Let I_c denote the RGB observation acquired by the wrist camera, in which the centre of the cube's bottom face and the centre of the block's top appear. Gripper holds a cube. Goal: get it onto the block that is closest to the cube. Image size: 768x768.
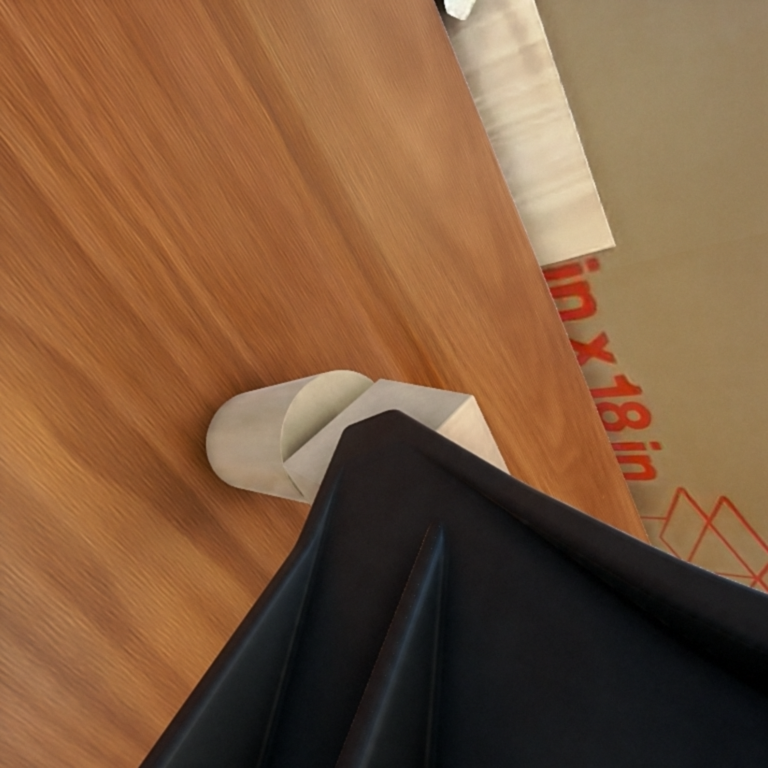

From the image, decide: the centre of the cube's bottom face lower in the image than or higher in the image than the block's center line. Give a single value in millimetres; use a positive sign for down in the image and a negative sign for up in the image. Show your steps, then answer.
Leading end at [365, 470], block at [342, 439]
Gap along the axis ≈ 7.5 mm
Pushed straight on, it lands at [345, 465]
Its miss has a component of 24.6 px down in the image
Scale that way ≈ 4.41 px/mm
Offset = 24.6 / 4.41 = 5.6 mm
Answer: 5.6
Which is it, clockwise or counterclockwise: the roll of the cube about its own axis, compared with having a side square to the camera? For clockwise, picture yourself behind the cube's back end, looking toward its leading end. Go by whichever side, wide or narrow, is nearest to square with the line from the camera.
clockwise
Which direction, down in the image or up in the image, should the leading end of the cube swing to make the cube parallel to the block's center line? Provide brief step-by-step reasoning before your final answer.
Leading end at [365, 470]
10 mm back along its center line: [392, 482]
If it were straight, that would be at [394, 478]
The difference has a component of 4.6 px down in the image
At about 4.95 px/mm, that's 4.6 / 4.95 = 0.9 mm
Its back end leans asin(0.9 / 10) = 5° that way, so its leading end points up in the image
Answer: down
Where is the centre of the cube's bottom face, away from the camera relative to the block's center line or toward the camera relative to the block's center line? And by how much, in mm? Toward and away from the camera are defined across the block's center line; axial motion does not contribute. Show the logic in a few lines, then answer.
Leading end at [365, 470], block at [342, 439]
Gap along the axis ≈ 7.5 mm
Pushed straight on, it lands at [345, 465]
Its miss has a component of 8.5 px away from the camera
Scale that way ≈ 3.52 px/mm
Offset = 8.5 / 3.52 = 2.4 mm
Answer: away, 2.4 mm
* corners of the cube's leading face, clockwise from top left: [280, 464], [379, 376], [433, 475], [350, 562]
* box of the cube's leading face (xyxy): [280, 376, 433, 562]
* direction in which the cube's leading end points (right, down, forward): [-0.60, -0.13, 0.79]
